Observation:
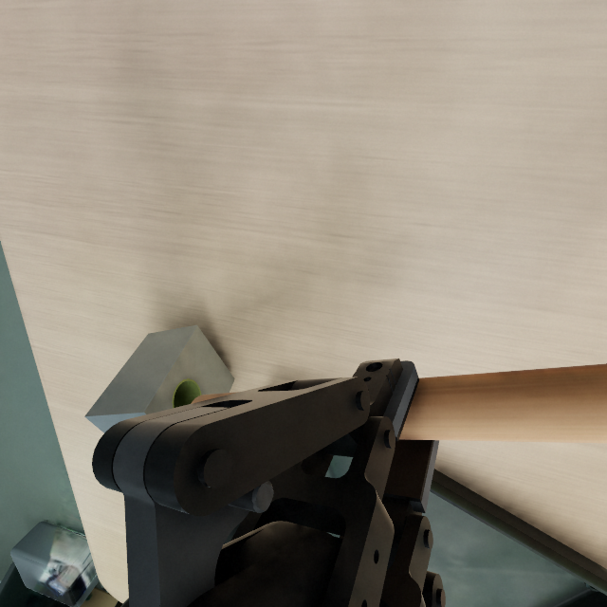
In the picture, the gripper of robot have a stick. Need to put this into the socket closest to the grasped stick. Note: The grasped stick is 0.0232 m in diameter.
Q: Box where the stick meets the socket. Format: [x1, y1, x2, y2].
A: [120, 350, 260, 490]
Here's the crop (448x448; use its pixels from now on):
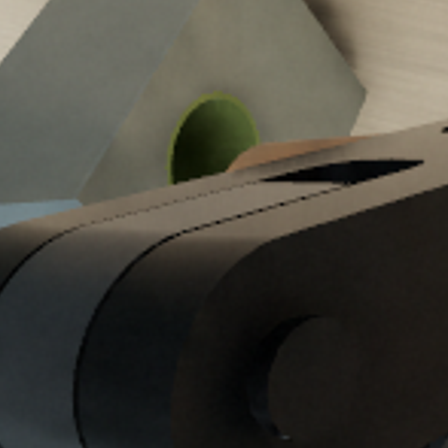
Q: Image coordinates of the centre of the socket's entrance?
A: (217, 162)
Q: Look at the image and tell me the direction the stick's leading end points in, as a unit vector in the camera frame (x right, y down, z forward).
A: [-0.83, 0.20, 0.52]
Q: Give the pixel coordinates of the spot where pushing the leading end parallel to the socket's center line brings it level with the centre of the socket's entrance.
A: (192, 211)
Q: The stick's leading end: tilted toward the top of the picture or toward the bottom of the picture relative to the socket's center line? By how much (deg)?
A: Up, 1°
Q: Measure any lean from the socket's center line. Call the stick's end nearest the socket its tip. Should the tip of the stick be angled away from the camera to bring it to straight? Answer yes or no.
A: no
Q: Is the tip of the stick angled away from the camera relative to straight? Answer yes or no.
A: yes
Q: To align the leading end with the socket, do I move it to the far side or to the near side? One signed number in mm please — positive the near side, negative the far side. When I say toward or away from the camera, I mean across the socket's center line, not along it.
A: -6.4
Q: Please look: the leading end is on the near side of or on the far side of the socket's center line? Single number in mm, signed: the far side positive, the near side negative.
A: -6.4
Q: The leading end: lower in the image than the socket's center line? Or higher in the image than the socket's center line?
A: Lower
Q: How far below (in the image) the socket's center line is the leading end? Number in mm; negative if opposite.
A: 8.9
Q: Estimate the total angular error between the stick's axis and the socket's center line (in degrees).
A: 12°
